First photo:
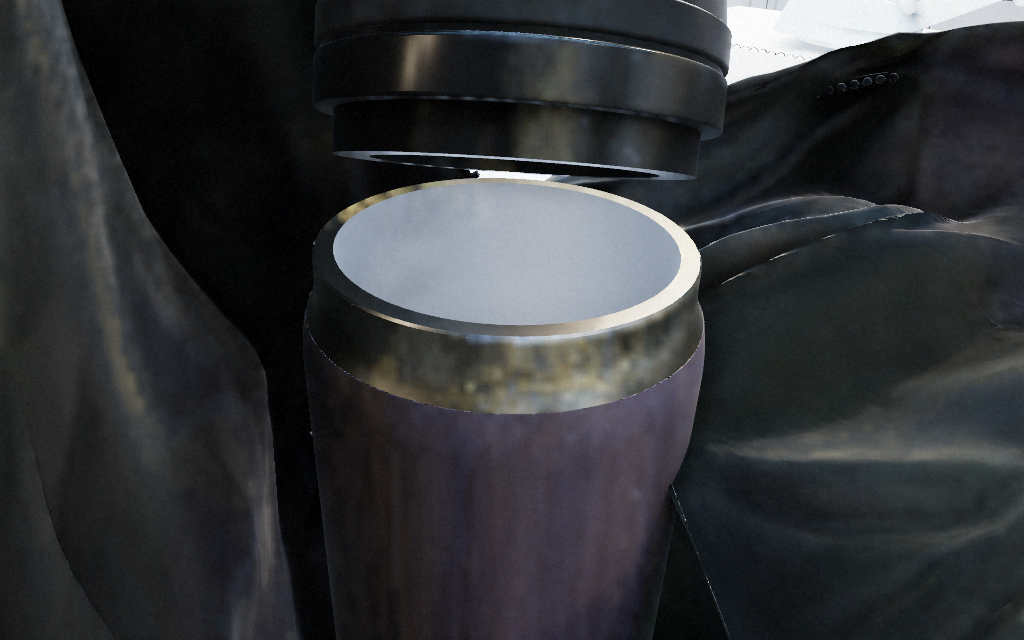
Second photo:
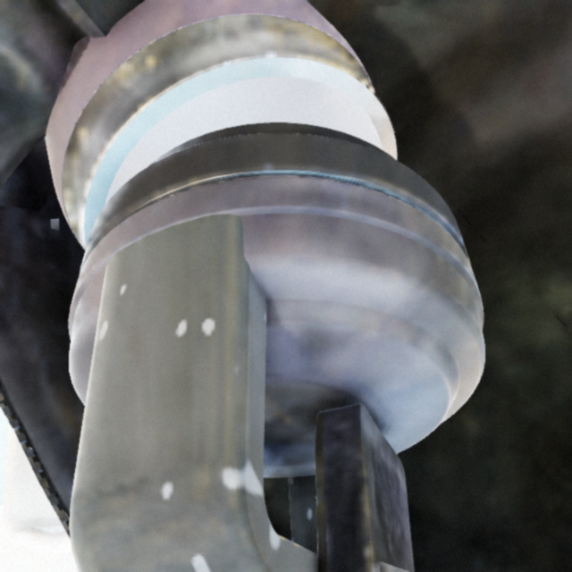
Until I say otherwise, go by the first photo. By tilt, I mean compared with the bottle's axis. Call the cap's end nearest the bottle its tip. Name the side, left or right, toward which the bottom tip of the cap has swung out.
left
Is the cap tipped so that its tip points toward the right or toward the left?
Its tip points toward the left.
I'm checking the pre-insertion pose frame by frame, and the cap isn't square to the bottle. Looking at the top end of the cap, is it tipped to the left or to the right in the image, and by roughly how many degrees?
To the right, about 2°
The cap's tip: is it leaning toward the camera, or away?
toward
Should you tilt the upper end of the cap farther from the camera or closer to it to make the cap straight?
closer
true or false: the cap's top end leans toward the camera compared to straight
false
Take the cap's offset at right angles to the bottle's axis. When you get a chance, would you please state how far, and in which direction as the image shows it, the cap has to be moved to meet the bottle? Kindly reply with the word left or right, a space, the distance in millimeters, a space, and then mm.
left 0.7 mm
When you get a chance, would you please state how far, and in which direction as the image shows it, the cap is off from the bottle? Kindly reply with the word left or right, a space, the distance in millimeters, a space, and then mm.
right 0.7 mm
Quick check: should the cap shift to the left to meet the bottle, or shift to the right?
It should shift to the left.
